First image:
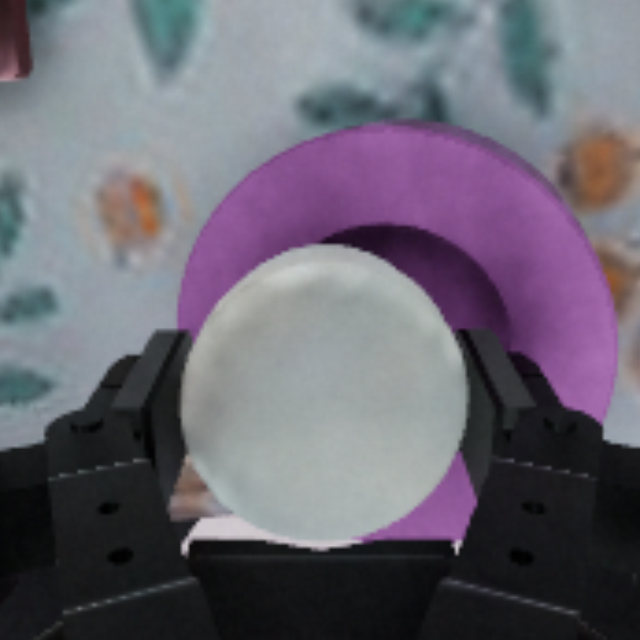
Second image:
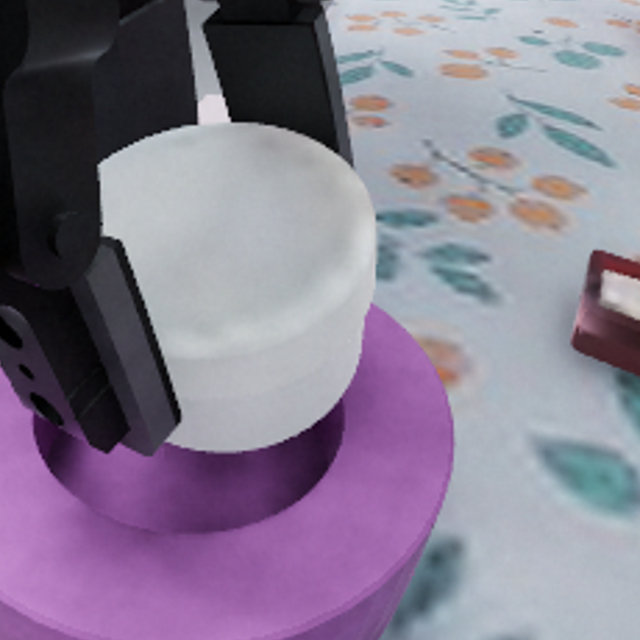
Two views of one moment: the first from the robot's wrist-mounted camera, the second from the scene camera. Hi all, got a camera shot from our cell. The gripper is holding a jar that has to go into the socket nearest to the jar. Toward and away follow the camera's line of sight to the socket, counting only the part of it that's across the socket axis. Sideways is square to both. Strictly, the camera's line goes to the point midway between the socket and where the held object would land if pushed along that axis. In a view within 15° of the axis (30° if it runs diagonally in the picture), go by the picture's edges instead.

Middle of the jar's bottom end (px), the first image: (322, 359)
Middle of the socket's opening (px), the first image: (381, 354)
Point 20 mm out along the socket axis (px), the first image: (366, 386)
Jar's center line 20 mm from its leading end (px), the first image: (321, 393)
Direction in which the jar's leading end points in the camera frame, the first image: [0.03, -0.28, 0.96]
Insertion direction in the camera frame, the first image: [0.24, -0.29, 0.93]
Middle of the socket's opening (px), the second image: (187, 402)
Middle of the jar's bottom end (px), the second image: (227, 337)
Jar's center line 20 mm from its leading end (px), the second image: (214, 258)
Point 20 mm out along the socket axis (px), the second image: (186, 312)
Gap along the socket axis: 6.9 mm
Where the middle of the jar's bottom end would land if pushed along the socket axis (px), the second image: (226, 366)
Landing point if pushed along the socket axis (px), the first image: (329, 349)

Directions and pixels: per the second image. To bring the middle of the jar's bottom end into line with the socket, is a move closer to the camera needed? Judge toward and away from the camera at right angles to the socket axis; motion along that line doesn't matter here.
Yes

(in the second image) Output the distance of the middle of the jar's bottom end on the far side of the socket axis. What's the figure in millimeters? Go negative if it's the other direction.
+9.8

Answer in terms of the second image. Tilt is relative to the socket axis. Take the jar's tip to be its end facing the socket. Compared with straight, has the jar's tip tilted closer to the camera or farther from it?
Farther from the camera.

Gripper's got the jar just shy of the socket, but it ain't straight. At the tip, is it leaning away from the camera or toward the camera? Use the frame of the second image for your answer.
Away

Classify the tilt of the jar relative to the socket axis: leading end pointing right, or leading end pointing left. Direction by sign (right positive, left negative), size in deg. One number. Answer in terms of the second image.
+6.6

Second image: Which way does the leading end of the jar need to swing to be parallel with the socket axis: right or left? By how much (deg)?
6.6° left

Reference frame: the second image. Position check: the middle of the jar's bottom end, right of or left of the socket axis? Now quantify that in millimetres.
7.3 mm right

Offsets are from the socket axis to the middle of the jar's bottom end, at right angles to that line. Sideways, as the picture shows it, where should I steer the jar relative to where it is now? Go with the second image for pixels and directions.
Further left

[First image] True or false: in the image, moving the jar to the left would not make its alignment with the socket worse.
False
